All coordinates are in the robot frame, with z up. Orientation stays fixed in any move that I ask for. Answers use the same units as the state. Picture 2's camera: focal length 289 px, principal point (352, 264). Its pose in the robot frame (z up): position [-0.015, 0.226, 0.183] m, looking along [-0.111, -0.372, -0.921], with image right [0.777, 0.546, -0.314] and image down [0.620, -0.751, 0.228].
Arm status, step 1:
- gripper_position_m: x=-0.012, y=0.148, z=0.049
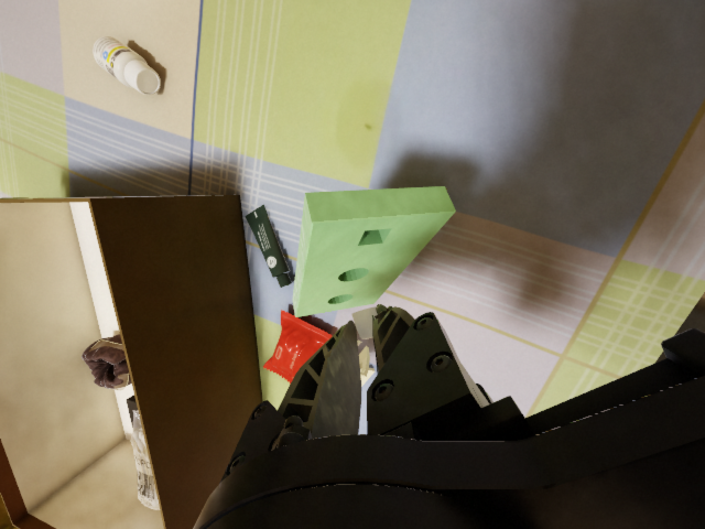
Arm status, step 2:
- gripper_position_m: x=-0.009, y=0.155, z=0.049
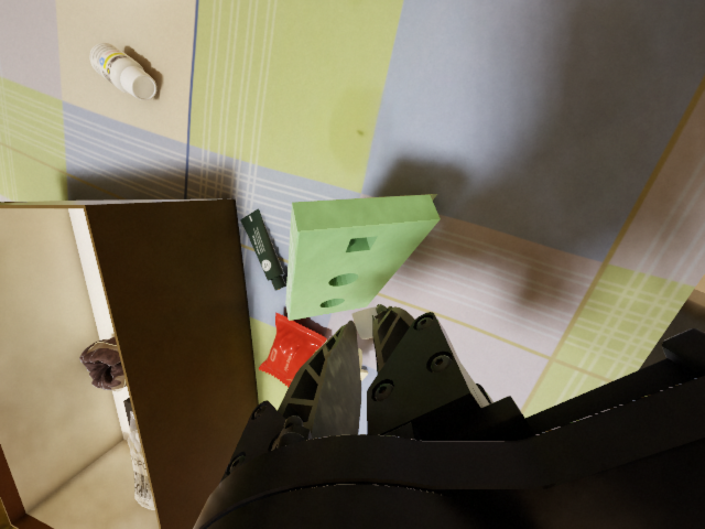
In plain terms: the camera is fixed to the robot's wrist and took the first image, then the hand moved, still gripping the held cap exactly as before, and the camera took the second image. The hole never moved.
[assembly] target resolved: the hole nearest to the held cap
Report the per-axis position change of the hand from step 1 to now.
x=0.003, y=0.007, z=0.000
